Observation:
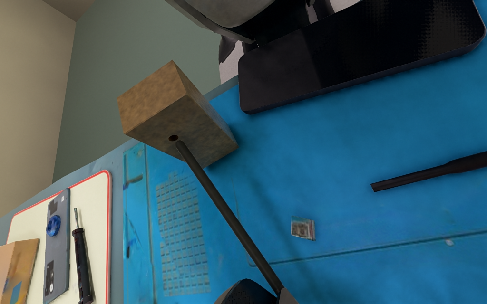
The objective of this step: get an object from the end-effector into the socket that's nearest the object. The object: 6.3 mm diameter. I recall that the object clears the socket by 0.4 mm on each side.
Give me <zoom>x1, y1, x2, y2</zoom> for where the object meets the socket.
<zoom>130, 90, 230, 190</zoom>
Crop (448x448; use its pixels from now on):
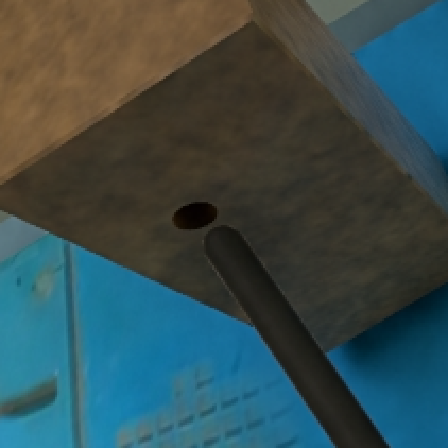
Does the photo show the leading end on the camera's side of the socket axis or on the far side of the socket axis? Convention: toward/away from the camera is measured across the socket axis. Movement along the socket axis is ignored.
Camera's side
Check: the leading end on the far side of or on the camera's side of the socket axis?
Camera's side
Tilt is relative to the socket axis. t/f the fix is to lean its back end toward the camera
true
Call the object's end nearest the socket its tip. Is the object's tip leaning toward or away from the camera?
It's leaning toward the camera.
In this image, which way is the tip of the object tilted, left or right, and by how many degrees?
Left, 14 degrees
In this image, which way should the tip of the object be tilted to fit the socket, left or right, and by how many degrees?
Right, 14 degrees
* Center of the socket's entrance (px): (195, 216)
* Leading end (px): (213, 229)
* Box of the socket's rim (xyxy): [172, 202, 217, 230]
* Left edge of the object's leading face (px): (198, 238)
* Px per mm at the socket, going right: 6.4
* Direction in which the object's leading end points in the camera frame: [-0.60, -0.78, 0.21]
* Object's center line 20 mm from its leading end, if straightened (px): (251, 338)
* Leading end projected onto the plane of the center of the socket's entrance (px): (198, 186)
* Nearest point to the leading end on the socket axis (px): (209, 258)
